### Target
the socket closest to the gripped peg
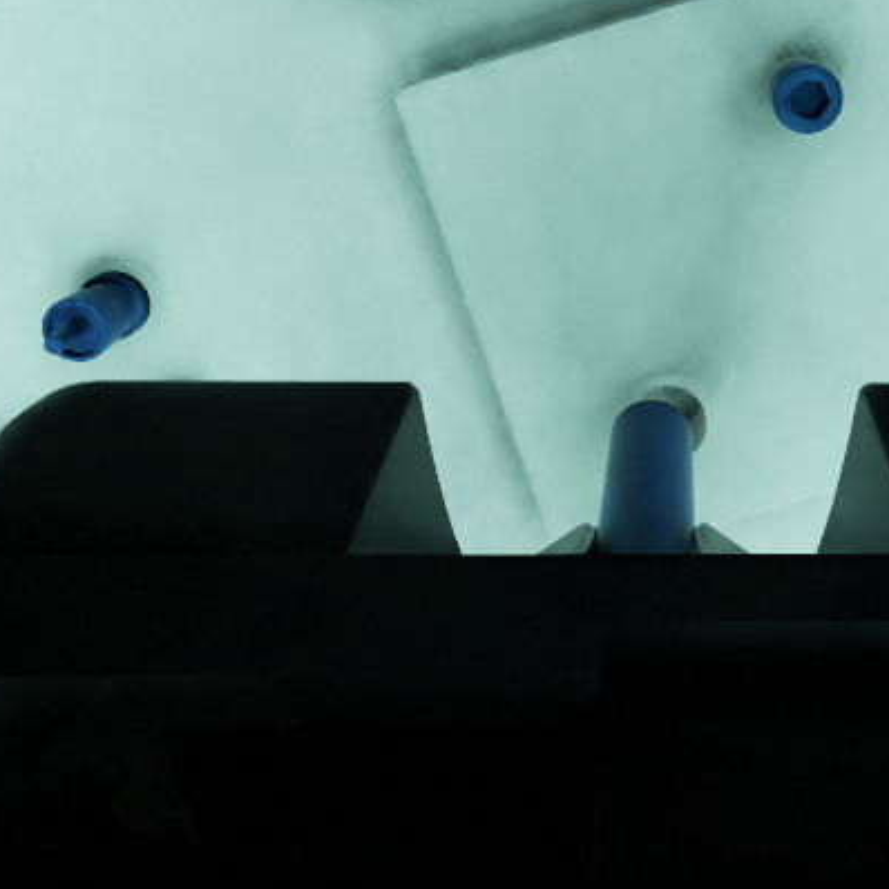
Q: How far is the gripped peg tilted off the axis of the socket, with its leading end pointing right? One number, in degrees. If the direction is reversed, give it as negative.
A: +1
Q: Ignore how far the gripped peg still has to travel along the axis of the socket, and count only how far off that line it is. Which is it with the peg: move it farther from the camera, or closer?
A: Move it farther from the camera, 2 mm.
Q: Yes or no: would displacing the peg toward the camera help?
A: No
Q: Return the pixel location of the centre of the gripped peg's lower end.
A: (651, 437)
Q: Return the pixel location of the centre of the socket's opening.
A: (665, 424)
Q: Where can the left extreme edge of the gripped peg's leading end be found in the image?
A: (610, 437)
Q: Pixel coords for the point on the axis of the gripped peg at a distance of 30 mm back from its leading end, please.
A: (646, 529)
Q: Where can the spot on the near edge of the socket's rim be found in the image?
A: (664, 385)
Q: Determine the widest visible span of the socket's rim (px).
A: 82 px
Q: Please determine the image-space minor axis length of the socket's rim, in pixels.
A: 76 px
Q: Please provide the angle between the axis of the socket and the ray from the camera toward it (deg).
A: 28°
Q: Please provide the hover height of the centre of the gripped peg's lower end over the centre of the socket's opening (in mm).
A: 9 mm
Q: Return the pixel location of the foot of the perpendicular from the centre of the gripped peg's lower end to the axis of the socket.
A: (665, 447)
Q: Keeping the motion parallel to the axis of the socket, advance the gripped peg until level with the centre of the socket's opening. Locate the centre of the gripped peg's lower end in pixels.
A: (651, 415)
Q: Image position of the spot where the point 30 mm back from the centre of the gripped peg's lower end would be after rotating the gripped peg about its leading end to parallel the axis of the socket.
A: (651, 530)
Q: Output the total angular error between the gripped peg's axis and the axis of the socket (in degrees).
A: 1°
